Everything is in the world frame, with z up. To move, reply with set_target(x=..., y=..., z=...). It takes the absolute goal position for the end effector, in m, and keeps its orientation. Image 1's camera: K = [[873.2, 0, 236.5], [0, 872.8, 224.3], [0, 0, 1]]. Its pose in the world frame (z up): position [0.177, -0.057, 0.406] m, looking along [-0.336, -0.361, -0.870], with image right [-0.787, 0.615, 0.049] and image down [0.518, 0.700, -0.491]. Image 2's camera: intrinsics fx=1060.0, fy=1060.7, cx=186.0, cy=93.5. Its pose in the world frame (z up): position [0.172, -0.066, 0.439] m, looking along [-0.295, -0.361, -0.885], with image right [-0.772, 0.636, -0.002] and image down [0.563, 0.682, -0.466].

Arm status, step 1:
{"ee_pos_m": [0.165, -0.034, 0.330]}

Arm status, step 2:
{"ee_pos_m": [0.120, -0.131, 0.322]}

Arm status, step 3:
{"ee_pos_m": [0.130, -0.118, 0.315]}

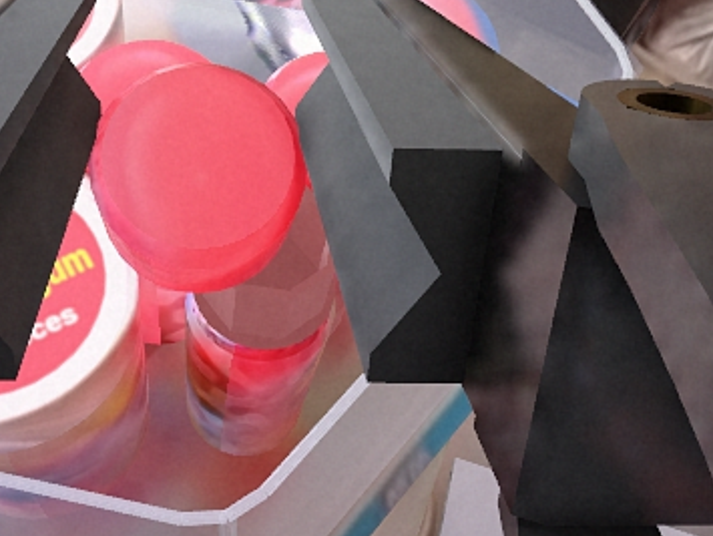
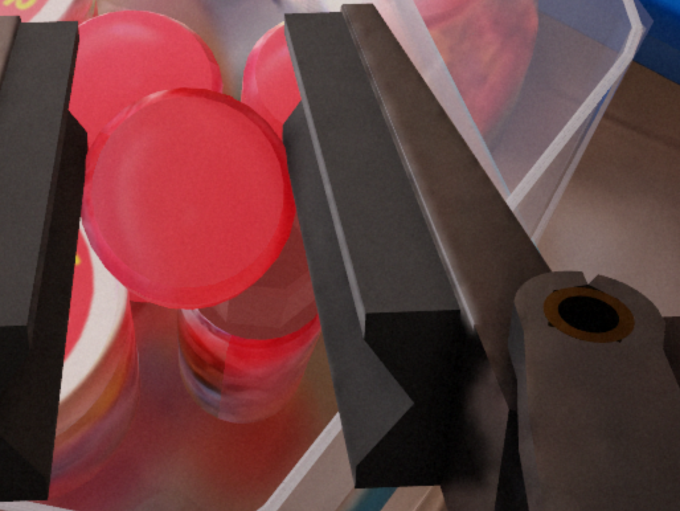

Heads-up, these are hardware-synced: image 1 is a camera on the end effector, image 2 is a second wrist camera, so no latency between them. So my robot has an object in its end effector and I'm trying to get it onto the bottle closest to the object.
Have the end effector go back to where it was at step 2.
set_target(x=0.120, y=-0.131, z=0.322)
